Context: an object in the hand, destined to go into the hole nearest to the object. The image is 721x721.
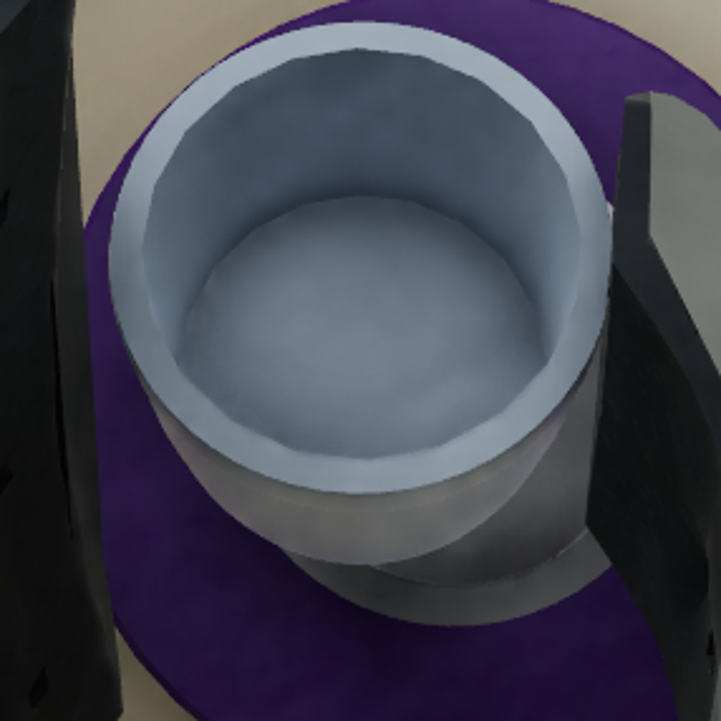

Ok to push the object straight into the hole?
Not yet. Swing the object's top 13° toward the bottom of the picture, pivoting on its lower end. Move the object 6.4 mm to the right and 1.6 mm toward the top of the picture. Then push it straight in.

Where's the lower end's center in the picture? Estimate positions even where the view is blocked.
(362, 379)

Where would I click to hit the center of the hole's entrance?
(453, 374)

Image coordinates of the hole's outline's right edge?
(652, 375)

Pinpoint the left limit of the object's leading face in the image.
(174, 379)

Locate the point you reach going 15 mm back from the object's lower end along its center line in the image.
(362, 293)

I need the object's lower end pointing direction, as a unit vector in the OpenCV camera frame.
[-0.01, 0.55, 0.83]

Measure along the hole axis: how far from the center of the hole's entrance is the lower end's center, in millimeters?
Unclear when looking along the axis: probably 1 to 18 mm. A look from the side would help.

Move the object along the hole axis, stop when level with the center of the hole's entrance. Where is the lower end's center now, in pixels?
(362, 398)

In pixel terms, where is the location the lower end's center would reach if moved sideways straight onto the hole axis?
(459, 354)

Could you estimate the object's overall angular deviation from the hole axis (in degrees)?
13
